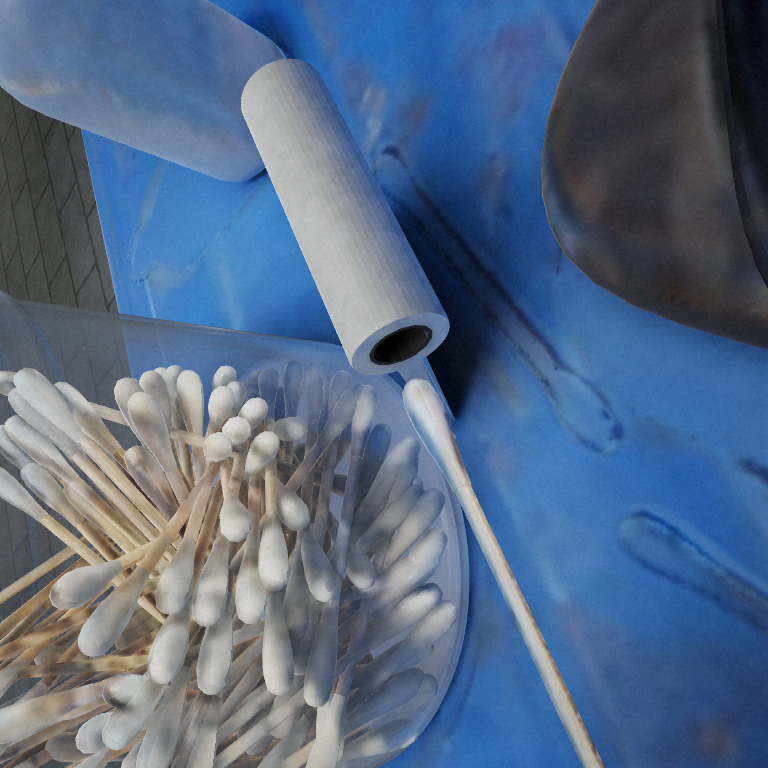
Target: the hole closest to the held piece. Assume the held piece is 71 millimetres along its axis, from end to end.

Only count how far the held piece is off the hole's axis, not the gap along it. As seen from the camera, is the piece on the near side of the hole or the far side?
far
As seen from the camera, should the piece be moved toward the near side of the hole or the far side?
near
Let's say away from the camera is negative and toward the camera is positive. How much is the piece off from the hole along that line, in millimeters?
-4.6 mm
